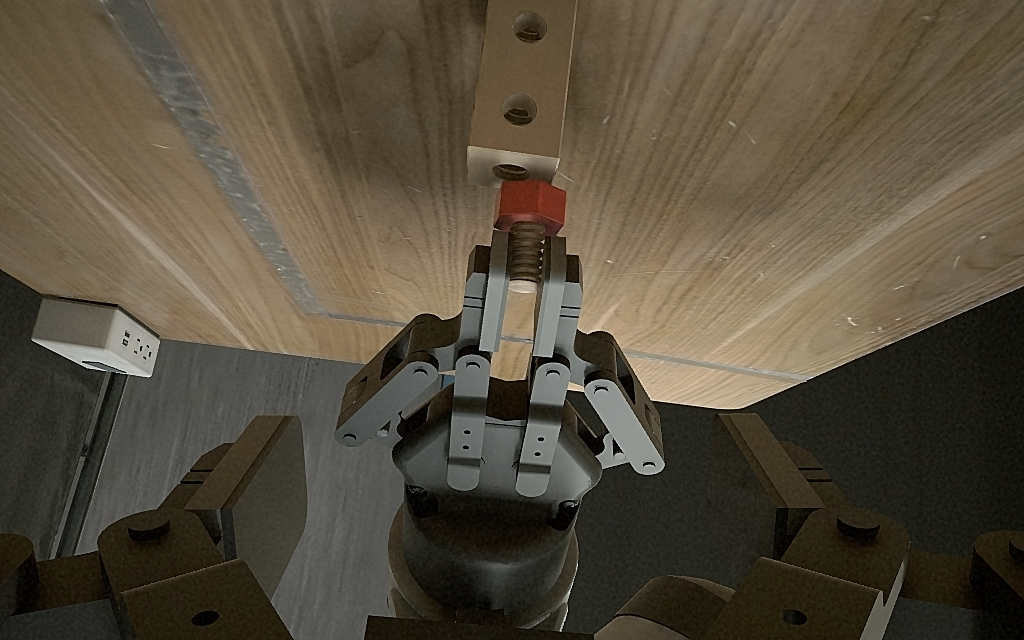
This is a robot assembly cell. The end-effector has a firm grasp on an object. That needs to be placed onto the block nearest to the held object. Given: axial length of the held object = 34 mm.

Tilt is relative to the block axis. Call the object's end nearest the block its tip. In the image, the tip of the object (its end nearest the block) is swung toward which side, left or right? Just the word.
left
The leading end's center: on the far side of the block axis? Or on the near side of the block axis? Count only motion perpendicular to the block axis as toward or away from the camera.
Far side
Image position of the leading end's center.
(531, 192)
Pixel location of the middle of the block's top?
(510, 172)
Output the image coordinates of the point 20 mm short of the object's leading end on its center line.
(526, 248)
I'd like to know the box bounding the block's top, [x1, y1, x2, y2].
[465, 147, 560, 195]
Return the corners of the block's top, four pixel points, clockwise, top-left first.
(466, 147), (560, 159), (550, 195), (465, 184)
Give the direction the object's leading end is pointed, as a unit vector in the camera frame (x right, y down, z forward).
[0.09, -0.97, 0.24]
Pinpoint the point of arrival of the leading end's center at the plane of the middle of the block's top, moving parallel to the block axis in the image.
(532, 181)
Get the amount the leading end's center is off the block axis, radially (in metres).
0.009 m
